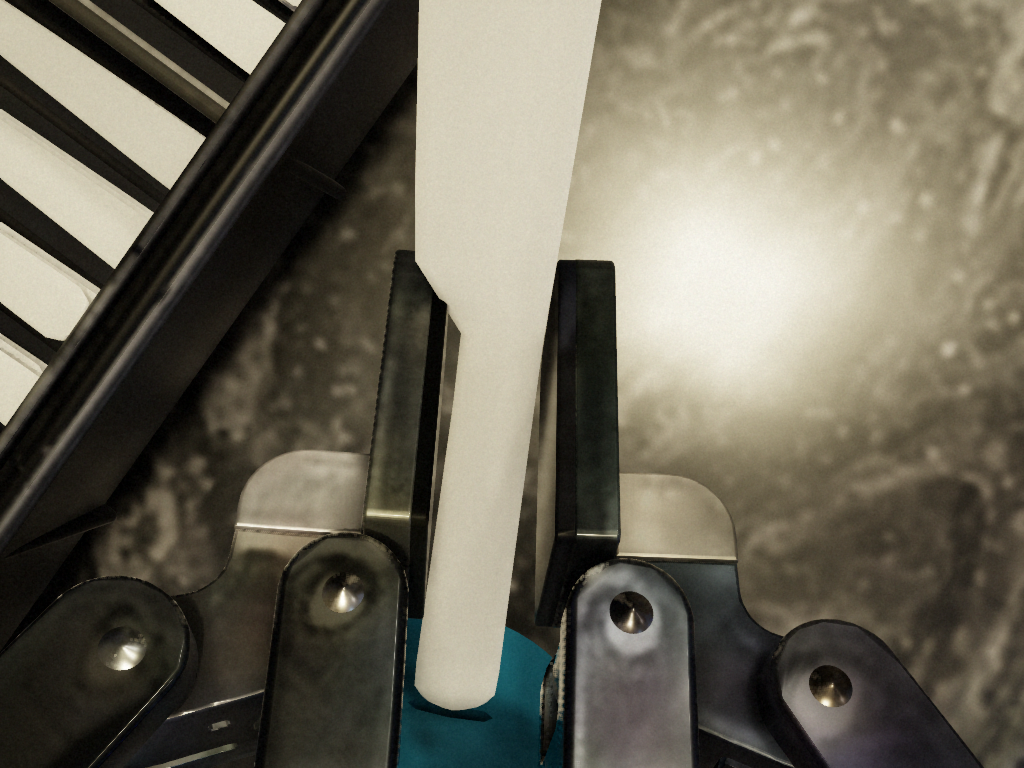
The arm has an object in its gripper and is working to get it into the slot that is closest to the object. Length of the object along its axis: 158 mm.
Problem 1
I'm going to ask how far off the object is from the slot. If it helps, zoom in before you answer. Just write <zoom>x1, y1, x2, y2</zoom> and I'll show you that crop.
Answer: <zoom>280, 458, 590, 768</zoom>
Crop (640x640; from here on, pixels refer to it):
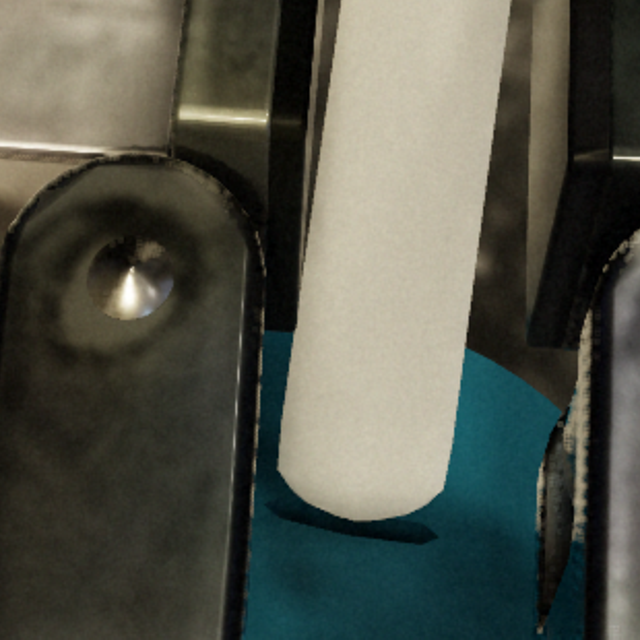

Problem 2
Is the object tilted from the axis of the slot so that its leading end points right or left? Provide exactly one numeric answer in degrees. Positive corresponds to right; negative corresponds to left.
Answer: 5

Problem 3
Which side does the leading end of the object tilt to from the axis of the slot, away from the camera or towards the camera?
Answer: away

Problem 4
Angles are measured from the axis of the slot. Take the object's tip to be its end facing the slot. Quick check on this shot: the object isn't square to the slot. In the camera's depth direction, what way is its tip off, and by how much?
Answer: Away from the camera, 14°
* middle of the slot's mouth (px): (351, 522)
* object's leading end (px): (357, 512)
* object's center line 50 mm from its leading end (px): (396, 91)
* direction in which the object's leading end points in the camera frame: [-0.08, 0.72, 0.69]
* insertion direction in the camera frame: [-0.22, 0.84, 0.50]
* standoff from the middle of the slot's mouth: 1.0 mm
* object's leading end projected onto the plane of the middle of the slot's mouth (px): (355, 521)
